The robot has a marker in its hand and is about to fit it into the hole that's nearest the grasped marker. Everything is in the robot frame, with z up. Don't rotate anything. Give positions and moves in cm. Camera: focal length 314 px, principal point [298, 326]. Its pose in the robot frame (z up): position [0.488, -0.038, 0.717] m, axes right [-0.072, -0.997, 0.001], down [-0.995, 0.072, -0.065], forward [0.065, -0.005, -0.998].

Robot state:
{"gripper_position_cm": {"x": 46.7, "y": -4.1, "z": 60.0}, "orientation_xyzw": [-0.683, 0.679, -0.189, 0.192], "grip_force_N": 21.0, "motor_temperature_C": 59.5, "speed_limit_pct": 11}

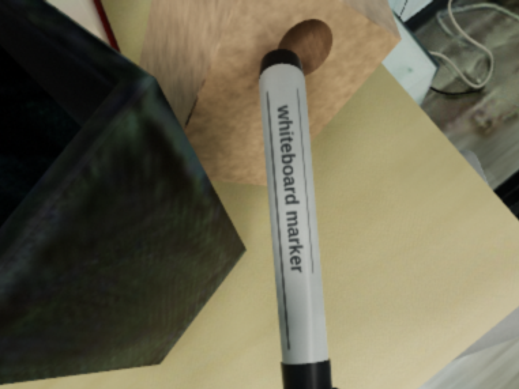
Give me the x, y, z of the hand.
{"x": 46.7, "y": -4.1, "z": 60.0}
